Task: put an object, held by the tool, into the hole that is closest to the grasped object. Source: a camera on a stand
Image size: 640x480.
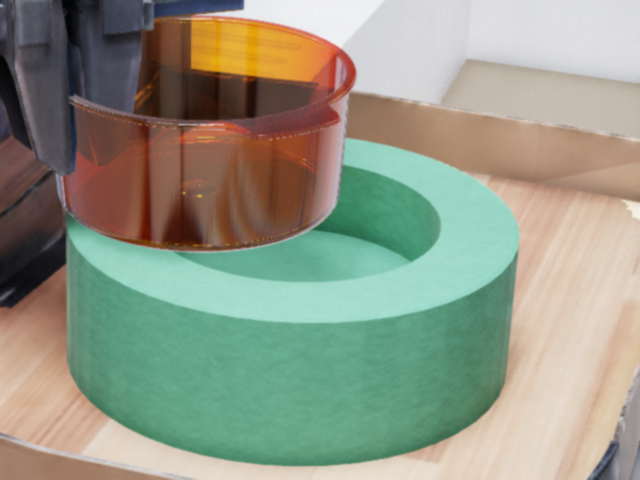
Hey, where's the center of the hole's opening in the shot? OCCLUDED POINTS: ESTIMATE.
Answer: (293, 216)
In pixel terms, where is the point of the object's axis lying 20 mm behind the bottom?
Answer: (199, 129)
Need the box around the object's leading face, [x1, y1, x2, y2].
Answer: [59, 142, 336, 255]
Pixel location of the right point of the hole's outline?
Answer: (440, 221)
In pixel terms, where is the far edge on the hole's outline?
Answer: (292, 159)
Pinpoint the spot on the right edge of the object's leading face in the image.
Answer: (337, 199)
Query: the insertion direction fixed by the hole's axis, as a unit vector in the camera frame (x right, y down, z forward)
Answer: [-0.05, 0.90, 0.42]
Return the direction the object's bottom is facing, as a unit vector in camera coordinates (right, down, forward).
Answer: [-0.04, 0.90, 0.42]
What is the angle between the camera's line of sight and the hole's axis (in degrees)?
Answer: 65.6
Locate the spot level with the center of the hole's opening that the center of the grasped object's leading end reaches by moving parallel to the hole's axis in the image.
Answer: (198, 203)
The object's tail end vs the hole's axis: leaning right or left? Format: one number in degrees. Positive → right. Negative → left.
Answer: -0.7
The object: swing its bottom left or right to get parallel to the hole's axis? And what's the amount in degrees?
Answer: 0.7° left
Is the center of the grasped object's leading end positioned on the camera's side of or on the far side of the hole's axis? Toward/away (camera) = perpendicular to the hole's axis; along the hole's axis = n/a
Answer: Far side
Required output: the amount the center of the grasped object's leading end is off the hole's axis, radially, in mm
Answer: 27.4
